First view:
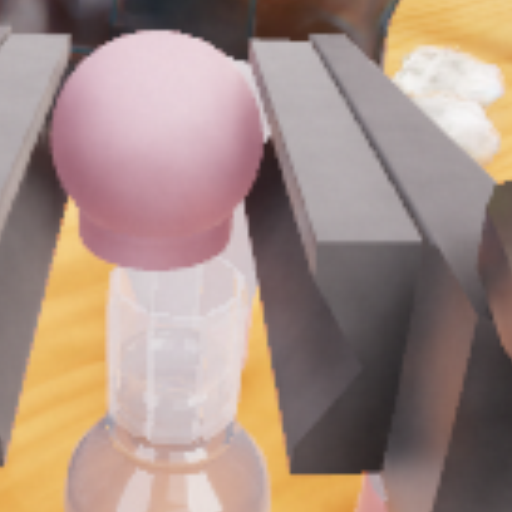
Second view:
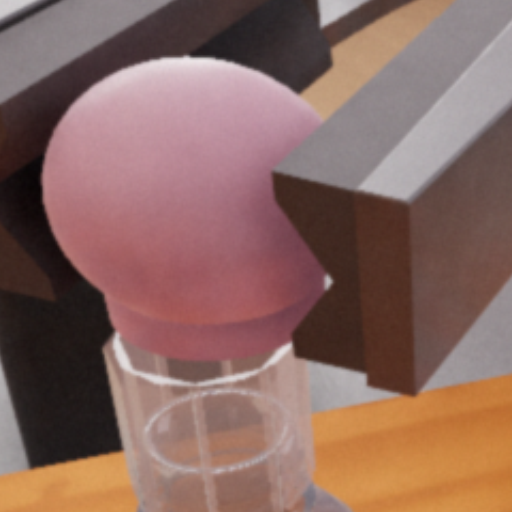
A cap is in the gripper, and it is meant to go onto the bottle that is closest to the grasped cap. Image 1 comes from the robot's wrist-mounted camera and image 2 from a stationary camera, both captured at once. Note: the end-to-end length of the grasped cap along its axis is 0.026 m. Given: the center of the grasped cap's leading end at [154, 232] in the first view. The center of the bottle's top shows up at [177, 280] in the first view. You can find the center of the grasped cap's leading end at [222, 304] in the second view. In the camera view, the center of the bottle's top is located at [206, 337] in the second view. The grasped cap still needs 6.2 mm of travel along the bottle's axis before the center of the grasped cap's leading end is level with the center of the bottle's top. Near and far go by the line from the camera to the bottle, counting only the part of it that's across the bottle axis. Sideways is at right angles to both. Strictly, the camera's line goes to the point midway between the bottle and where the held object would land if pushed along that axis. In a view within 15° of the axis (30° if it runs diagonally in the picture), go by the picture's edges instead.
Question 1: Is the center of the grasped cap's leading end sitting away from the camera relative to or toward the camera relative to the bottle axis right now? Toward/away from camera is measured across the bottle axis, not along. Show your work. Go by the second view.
The second view: lower end at [222, 304], bottle at [206, 337]
The first view: lower end at [154, 232], bottle at [177, 280]
Let g be the gap along the axis, d the offset away from the second view's camera, and s the offset to the right in the second view
s ≈ 1.8 mm
In the second view it looks 3.2 mm out along the axis: 0.81 g + 0.58 d = 3.2
In the first view it looks 5.9 mm out along the axis: 0.83 g - 0.46 d - 0.32 s = 5.9
Solving: g = 6.1 mm, d = -3.0 mm
Final answer: toward
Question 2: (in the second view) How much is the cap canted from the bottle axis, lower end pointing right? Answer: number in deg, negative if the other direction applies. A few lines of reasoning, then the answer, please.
Lower end at [222, 304]
20 mm back along its center line: [199, 128]
If it were straight, that would be at [199, 125]
The difference has a component of 0.8 px left
At about 12.59 px/mm, that's 0.8 / 12.59 = 0.1 mm
Its back end leans asin(0.1 / 20) = 0° that way
Final answer: 0
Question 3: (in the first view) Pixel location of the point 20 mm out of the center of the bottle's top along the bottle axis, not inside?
[185, 138]
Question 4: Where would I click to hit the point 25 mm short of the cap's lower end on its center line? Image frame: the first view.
[159, 41]
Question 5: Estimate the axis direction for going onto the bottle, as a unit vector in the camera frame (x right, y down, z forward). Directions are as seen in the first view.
[-0.04, 0.91, 0.42]
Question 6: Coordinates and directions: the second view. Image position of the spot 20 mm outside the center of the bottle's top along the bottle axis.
[183, 170]
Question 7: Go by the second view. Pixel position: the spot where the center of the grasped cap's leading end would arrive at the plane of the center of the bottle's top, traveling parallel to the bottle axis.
[228, 352]
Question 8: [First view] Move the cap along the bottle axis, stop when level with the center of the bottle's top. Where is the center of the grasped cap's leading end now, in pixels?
[153, 272]
